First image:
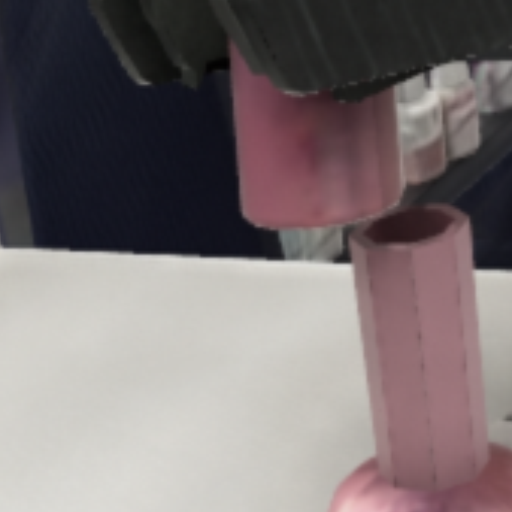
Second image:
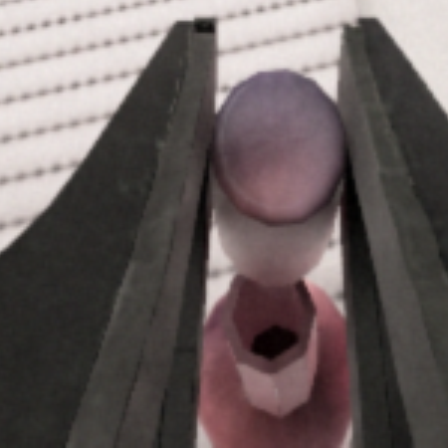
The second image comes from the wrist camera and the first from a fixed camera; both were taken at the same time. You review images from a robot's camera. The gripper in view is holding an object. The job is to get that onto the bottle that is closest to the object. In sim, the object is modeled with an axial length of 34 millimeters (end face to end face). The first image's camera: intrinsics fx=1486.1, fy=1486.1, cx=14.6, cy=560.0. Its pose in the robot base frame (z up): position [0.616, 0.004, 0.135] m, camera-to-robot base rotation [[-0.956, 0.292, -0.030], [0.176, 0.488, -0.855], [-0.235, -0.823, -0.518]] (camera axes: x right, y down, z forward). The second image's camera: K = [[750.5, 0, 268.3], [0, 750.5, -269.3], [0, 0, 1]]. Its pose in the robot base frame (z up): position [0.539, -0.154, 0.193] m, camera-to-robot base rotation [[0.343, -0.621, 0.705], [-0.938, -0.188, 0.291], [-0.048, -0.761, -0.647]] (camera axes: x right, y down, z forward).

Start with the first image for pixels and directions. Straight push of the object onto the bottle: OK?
Not yet. Tilt the object's rear end 3° left and 7° toward the camera, pivoting on its lower end. Move the object 0.83 cm right and 0.54 cm away from the camera. Then slide it straight on.

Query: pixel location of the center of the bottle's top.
[408, 226]

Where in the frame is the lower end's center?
[323, 209]

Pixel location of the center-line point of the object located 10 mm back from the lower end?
[315, 110]

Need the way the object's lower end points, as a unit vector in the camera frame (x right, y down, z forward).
[0.17, 0.89, 0.43]

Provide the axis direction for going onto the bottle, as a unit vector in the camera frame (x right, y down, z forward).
[0.24, 0.82, 0.52]

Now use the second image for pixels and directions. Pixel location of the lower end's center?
[274, 212]

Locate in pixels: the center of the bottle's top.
[268, 313]

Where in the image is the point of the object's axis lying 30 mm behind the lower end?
[278, 149]

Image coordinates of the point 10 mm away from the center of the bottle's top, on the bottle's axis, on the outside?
[264, 291]

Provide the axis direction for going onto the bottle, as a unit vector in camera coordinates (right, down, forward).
[0.05, 0.76, 0.65]

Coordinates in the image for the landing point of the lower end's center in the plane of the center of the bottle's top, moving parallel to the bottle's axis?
[275, 226]

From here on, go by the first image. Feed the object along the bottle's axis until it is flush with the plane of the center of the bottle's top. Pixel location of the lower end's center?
[330, 259]

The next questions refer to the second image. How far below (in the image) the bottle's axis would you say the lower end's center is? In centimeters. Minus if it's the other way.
-0.98

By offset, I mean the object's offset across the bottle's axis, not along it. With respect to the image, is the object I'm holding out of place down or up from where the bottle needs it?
up
